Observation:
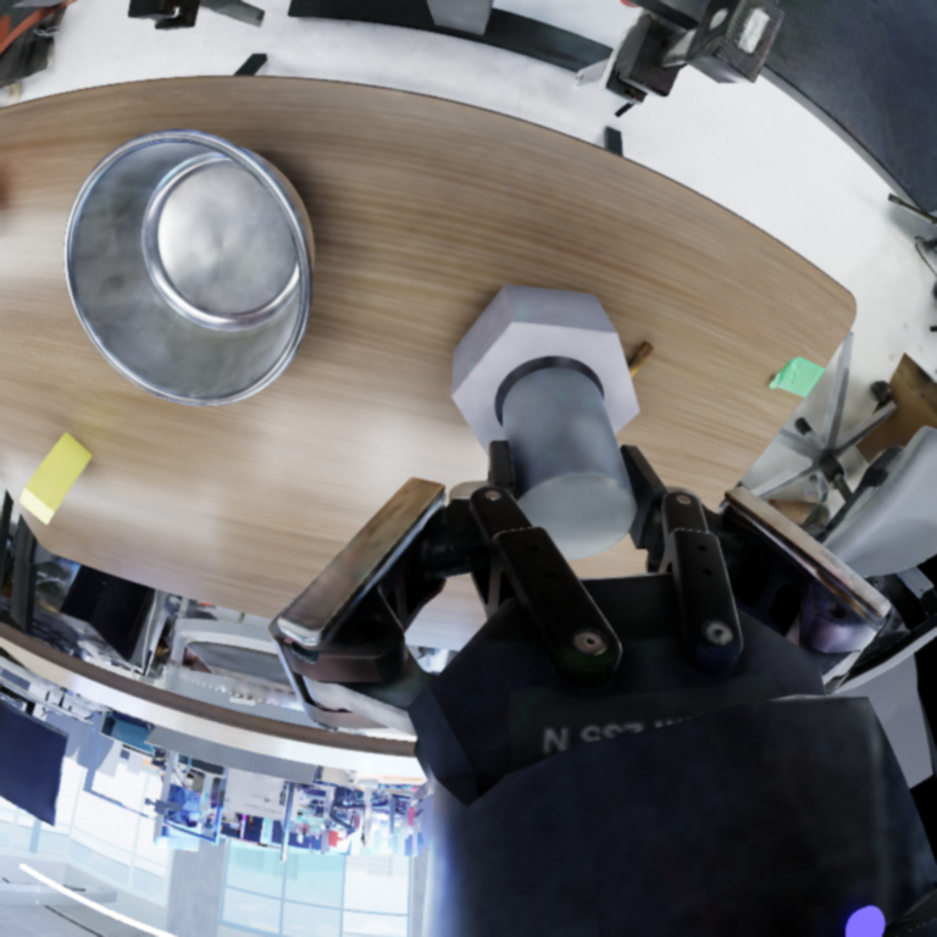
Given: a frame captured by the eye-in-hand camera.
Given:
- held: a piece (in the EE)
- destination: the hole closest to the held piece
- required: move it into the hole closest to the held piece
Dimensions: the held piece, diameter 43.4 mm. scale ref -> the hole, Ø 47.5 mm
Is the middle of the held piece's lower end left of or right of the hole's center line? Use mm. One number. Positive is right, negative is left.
0.6

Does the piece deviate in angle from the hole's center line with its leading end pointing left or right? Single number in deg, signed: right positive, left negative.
1

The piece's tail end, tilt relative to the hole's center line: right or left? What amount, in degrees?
1° left

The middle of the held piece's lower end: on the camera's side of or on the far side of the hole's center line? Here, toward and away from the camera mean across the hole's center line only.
far side

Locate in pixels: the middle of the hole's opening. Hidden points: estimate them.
(550, 404)

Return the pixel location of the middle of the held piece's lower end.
(553, 410)

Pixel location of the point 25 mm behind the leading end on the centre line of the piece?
(560, 448)

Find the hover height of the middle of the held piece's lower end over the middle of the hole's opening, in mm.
1.8

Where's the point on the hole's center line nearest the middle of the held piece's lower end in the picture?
(550, 406)

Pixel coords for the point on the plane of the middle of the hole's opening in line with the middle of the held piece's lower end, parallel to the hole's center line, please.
(552, 408)

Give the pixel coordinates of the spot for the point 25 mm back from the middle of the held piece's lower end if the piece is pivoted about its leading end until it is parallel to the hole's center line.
(562, 449)
